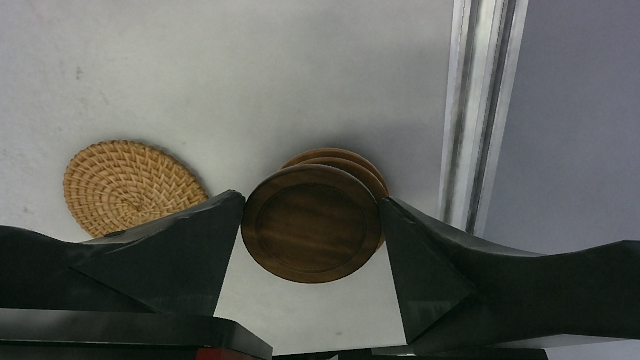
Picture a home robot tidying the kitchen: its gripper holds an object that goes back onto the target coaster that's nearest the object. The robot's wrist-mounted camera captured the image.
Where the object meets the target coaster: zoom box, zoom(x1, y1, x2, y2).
zoom(210, 60, 470, 320)
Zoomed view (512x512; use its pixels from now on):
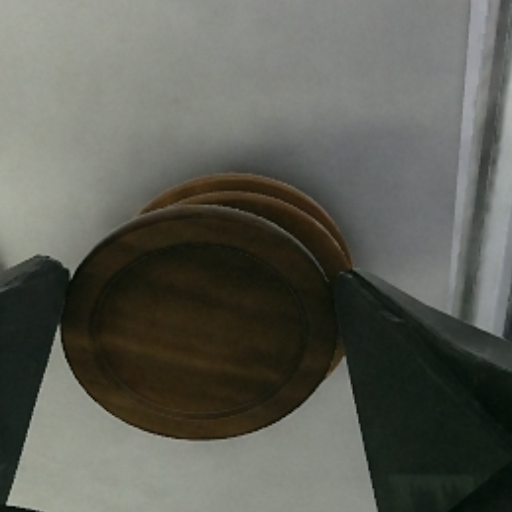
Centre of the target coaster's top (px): (231, 319)
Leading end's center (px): (200, 327)
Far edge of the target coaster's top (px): (230, 417)
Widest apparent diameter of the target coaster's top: 256 px
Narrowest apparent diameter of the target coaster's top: 218 px
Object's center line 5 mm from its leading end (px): (199, 336)
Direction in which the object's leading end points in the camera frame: [0.00, -0.43, 0.90]
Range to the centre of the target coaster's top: 17.7 cm
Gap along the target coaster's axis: 8 mm
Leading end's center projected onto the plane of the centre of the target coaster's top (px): (200, 314)
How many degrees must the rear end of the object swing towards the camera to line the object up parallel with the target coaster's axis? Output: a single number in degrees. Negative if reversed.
1
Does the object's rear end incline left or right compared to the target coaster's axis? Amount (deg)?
0 deg
